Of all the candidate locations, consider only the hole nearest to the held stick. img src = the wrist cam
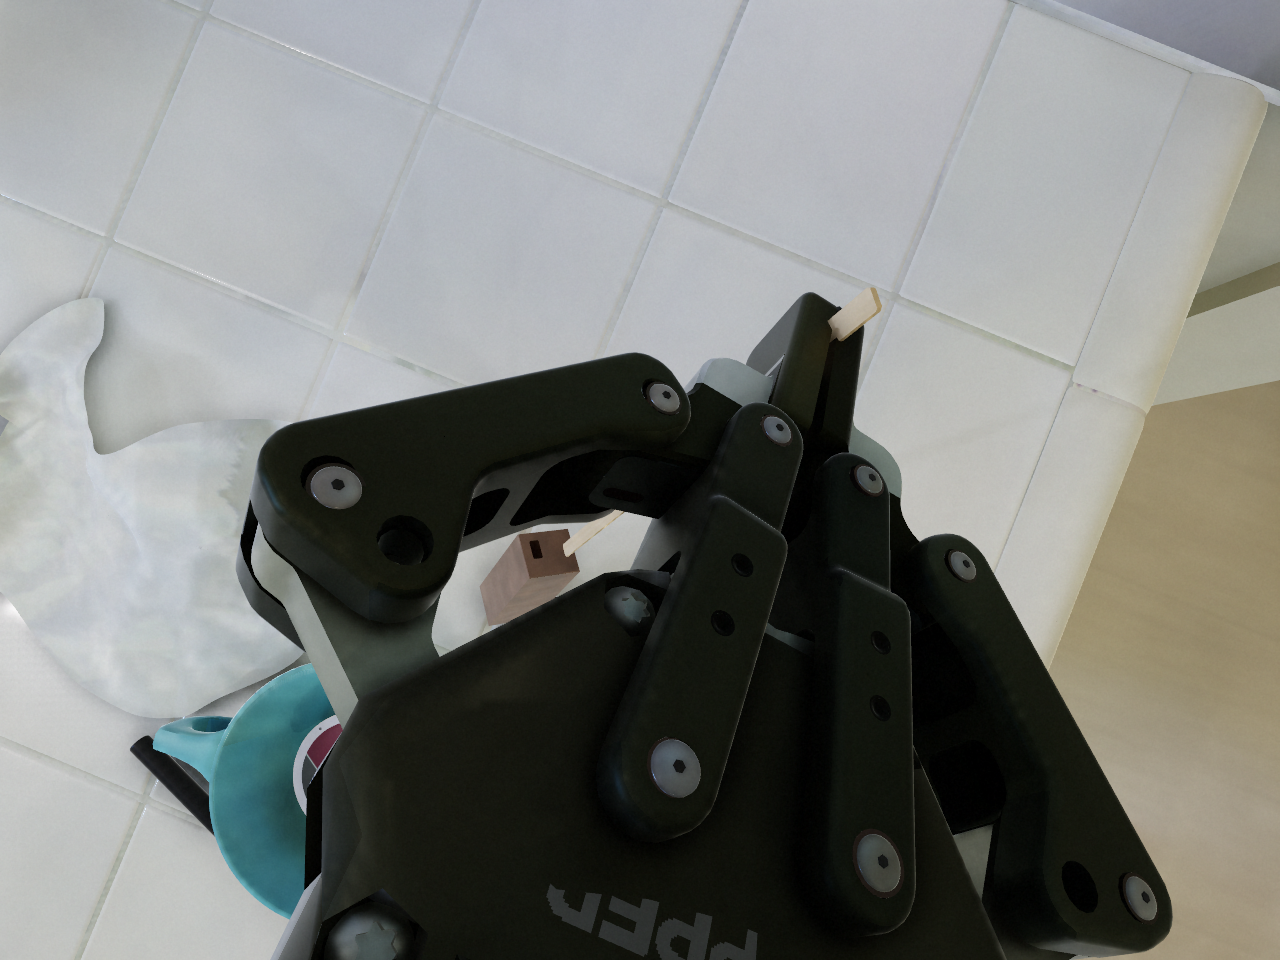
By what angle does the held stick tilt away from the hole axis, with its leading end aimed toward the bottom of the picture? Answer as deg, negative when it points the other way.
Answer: -10

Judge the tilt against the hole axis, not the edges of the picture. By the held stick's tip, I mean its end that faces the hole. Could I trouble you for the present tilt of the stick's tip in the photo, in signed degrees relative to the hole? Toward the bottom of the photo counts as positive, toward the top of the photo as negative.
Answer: -10°

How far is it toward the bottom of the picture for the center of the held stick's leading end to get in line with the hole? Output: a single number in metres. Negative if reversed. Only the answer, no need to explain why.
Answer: -0.0076

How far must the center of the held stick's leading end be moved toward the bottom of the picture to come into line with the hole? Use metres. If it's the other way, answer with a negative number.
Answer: -0.0076

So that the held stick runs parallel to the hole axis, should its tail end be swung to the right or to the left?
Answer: right

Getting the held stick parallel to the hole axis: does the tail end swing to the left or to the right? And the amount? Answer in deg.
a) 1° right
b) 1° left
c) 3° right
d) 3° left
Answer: c
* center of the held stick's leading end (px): [565, 550]
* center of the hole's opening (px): [536, 549]
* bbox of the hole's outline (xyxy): [528, 539, 543, 559]
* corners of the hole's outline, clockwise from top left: [528, 541], [538, 539], [543, 557], [533, 559]
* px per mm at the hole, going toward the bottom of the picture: 2.4
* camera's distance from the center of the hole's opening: 31.6 cm
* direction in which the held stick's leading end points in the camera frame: [-0.37, 0.31, 0.88]
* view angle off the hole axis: 30°
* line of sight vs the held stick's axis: 22°
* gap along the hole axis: 0.0188 m
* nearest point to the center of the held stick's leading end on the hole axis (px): [552, 528]
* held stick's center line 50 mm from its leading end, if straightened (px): [622, 486]
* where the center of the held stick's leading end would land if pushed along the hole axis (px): [547, 570]
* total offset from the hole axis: 0.0092 m
